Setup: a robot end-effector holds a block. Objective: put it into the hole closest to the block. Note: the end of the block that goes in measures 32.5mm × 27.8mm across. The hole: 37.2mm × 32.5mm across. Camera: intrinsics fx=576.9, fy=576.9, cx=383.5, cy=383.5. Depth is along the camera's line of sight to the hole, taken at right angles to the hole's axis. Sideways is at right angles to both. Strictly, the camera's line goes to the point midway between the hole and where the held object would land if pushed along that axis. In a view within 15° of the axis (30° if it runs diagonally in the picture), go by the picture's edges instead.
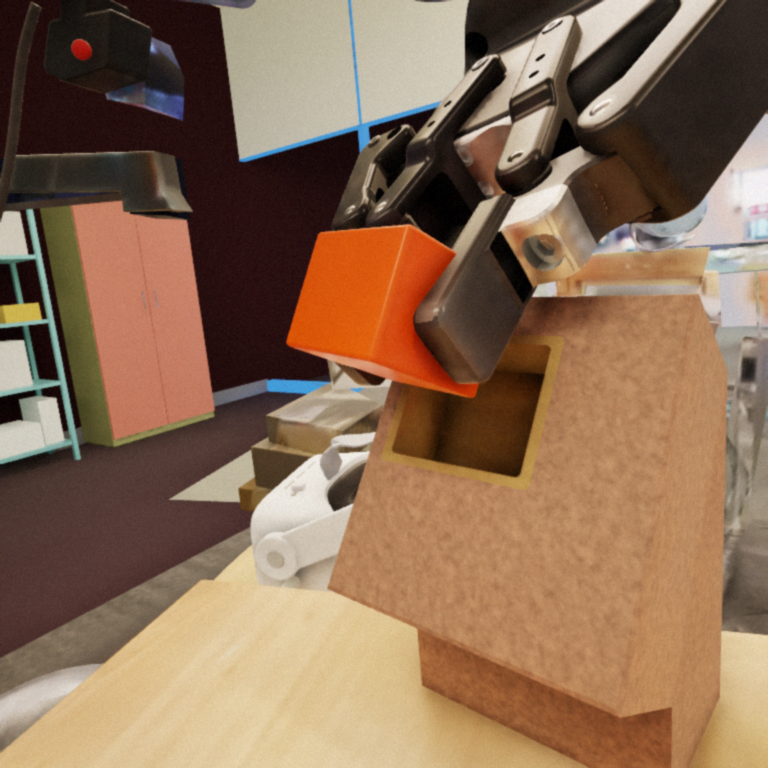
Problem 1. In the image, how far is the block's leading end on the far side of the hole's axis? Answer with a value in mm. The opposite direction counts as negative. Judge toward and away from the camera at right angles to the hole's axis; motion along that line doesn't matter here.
11.1
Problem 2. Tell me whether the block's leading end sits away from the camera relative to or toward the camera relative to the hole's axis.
away
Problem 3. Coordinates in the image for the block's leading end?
(442, 335)
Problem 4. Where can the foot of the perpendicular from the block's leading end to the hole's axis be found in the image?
(446, 386)
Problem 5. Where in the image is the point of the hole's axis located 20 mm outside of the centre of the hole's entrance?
(424, 371)
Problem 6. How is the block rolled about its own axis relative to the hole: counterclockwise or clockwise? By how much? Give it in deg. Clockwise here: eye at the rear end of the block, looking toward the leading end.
clockwise, 7°
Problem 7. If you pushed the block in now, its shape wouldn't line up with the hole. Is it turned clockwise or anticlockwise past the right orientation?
It's turned clockwise past it.
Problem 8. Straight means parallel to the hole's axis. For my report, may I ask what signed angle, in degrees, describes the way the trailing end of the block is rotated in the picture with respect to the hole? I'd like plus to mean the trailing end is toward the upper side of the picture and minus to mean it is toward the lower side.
-11°
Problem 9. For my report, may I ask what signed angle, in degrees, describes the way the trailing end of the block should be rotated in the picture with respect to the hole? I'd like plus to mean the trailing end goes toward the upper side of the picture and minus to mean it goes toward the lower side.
+11°
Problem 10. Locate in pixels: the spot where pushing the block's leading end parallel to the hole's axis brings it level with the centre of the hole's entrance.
(462, 352)
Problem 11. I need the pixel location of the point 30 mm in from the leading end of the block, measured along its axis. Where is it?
(350, 294)
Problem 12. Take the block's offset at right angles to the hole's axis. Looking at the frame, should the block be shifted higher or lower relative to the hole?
Lower
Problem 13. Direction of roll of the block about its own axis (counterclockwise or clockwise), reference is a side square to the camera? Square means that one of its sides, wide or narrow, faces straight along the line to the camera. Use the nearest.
counterclockwise
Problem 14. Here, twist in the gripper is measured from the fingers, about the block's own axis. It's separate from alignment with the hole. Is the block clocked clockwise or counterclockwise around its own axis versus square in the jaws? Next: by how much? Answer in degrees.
clockwise, 10°
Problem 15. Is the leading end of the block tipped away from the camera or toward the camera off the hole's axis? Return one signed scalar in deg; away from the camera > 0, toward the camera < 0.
-4
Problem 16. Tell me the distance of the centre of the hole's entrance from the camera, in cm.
14.6 cm
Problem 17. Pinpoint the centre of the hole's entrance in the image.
(466, 401)
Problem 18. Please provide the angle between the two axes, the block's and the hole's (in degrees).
12°
